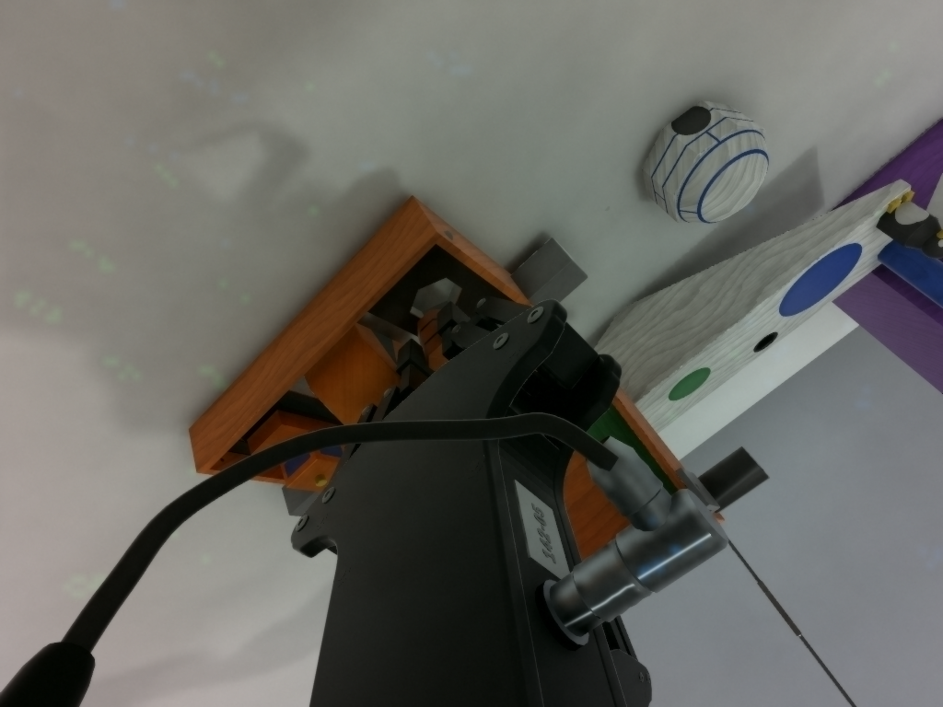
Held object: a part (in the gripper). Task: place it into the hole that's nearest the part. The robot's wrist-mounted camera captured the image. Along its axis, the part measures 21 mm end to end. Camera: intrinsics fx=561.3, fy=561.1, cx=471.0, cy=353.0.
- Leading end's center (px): [437, 326]
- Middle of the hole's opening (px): [436, 300]
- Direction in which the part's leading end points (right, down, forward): [-0.24, -0.59, 0.77]
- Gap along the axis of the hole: 2.5 mm
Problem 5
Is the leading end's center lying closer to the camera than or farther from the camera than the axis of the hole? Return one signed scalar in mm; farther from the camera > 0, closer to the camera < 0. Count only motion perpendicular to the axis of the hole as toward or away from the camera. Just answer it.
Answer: 9.4
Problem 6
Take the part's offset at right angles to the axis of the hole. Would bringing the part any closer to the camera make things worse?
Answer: No
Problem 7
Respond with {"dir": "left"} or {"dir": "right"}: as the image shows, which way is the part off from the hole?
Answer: {"dir": "left"}
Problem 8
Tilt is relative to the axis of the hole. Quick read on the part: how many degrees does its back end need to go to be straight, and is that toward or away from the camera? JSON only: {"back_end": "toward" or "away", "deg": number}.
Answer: {"back_end": "away", "deg": 17}
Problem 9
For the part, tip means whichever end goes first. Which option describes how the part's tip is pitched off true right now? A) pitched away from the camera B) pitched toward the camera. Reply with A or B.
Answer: A
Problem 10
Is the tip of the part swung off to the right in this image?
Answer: Yes.
